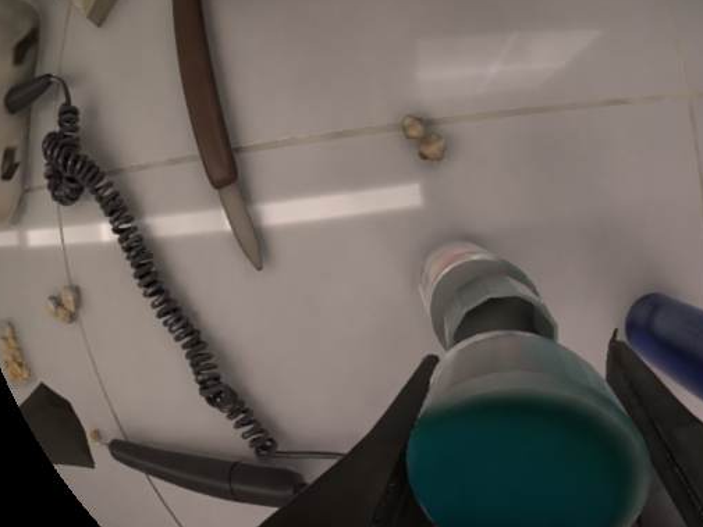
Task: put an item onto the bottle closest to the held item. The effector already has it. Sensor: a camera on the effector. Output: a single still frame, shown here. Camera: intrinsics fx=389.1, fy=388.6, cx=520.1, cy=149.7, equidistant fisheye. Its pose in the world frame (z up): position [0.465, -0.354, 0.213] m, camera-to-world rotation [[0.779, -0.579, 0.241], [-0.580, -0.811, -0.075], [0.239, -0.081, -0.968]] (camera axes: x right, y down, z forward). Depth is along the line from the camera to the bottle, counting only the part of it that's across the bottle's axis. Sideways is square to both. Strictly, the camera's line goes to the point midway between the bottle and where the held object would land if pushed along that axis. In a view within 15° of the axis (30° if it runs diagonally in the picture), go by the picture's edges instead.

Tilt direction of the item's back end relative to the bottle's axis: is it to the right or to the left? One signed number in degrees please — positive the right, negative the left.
-12
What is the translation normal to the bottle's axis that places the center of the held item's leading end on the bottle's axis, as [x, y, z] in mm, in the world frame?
[5.5, 1.6, 0.0]
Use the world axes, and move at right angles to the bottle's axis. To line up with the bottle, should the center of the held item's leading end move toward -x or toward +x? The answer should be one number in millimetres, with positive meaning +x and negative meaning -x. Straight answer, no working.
5.5
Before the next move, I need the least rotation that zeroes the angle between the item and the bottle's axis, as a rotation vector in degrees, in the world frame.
[14, 9, 0]
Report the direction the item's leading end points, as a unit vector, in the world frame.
[0.15, -0.24, -0.96]
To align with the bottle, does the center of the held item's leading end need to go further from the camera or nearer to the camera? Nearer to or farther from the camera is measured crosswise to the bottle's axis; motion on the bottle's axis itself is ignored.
Nearer
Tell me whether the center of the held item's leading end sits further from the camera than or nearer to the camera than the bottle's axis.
Further
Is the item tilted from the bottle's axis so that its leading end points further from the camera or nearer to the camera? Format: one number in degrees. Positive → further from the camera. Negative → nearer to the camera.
11
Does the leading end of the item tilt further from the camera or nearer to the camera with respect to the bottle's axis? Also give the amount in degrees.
11° further
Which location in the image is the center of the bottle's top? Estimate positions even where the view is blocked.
(504, 343)
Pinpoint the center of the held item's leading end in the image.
(522, 426)
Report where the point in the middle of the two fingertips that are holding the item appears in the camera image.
(525, 364)
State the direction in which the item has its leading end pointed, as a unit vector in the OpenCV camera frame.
[0.03, 0.19, 0.98]
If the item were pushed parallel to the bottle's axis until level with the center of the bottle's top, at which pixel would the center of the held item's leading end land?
(492, 359)
